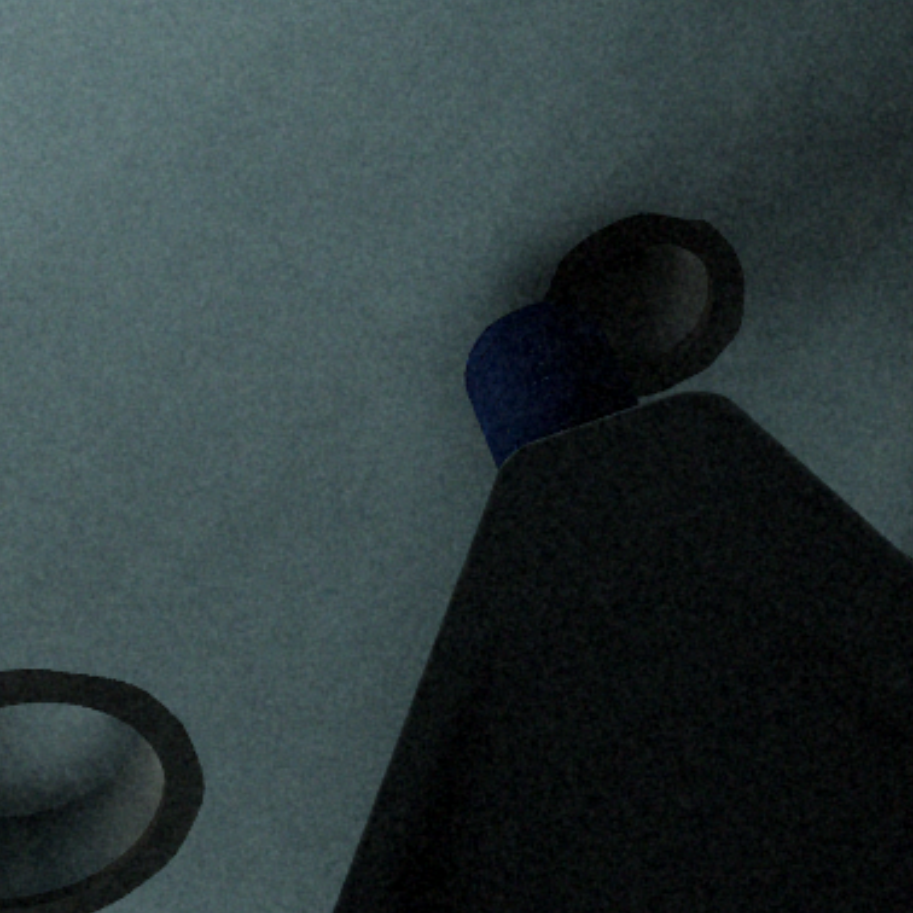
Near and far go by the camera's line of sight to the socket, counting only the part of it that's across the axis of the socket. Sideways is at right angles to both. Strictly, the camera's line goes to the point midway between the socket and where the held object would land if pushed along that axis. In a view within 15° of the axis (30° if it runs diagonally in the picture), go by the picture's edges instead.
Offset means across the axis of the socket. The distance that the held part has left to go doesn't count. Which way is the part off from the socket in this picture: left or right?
left
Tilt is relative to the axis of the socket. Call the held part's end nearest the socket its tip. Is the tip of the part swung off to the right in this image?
Yes.
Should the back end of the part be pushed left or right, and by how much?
Right, 2.9°
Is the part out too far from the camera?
No
